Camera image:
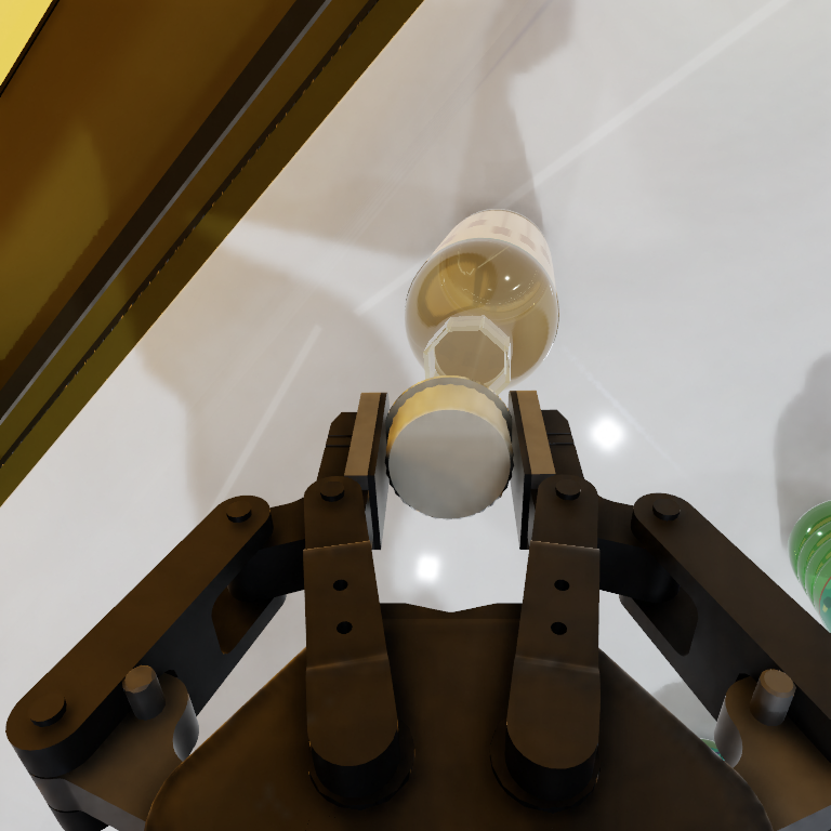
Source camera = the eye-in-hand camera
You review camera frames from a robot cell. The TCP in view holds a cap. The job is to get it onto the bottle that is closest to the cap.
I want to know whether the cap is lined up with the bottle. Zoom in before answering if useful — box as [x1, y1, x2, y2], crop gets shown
[340, 260, 610, 530]
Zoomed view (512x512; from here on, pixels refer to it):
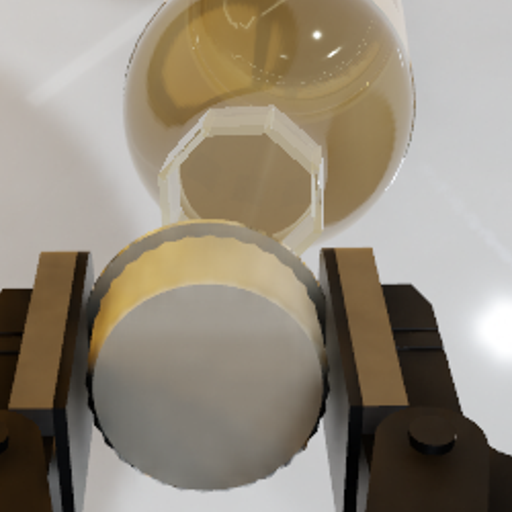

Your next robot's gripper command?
Tilt the cap's tail end 7° left, pivoting on its leading end. Move the cap 8.4 mm towards the camera. Then slide it straight on.

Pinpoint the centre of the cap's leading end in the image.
(206, 336)

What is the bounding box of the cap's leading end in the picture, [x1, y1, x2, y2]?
[83, 219, 330, 444]

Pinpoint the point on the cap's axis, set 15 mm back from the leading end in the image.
(207, 386)

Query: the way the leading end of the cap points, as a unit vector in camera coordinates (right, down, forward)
[0.04, -0.38, 0.92]

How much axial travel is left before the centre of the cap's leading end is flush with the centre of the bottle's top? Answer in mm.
32.1 mm

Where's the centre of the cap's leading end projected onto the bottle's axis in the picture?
(218, 279)

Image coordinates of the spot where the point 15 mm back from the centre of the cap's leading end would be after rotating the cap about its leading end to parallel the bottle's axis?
(193, 384)

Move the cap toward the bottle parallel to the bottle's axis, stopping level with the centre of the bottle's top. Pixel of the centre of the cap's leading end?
(228, 254)
